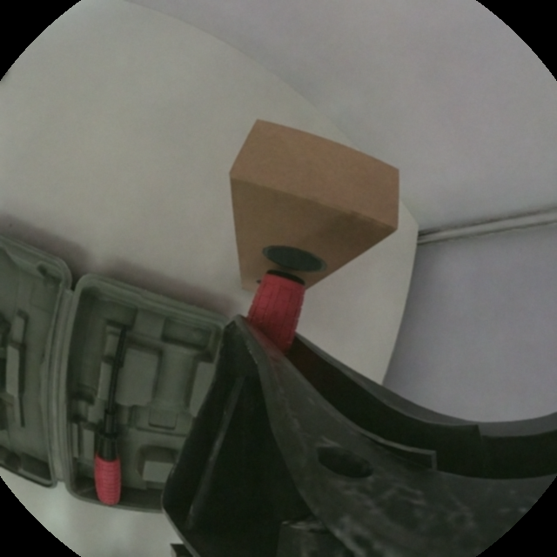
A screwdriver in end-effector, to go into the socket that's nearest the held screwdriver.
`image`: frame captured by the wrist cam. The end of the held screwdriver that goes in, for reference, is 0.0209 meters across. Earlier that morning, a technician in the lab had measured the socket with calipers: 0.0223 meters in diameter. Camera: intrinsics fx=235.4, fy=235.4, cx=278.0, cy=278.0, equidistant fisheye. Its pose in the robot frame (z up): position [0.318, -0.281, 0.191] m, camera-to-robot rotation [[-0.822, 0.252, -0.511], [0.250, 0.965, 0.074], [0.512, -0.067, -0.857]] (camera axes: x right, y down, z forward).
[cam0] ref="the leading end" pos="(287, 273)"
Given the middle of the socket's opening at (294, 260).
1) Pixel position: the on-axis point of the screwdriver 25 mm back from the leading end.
(269, 328)
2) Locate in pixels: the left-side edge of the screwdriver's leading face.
(268, 267)
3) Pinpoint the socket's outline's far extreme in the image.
(292, 268)
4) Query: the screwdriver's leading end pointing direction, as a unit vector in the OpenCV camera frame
[0.31, -0.94, 0.11]
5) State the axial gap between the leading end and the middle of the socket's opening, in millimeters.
2.9 mm
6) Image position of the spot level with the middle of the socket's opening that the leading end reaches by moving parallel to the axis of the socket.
(289, 267)
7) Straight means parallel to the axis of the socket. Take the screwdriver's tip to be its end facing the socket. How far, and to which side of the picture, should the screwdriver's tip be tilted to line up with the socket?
3° to the left
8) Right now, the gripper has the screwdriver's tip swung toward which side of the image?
Right
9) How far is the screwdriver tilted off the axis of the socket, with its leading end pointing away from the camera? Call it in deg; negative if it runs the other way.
-7
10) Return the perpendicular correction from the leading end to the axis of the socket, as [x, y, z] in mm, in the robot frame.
[3.7, -2.5, 10.2]
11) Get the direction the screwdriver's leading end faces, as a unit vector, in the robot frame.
[-0.55, -0.83, 0.12]
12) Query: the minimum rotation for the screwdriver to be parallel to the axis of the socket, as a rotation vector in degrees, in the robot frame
[6, -4, -1]
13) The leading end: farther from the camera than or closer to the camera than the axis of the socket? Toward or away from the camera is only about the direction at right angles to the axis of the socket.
farther
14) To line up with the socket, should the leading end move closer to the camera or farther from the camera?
closer
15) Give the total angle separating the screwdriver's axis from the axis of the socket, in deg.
7°
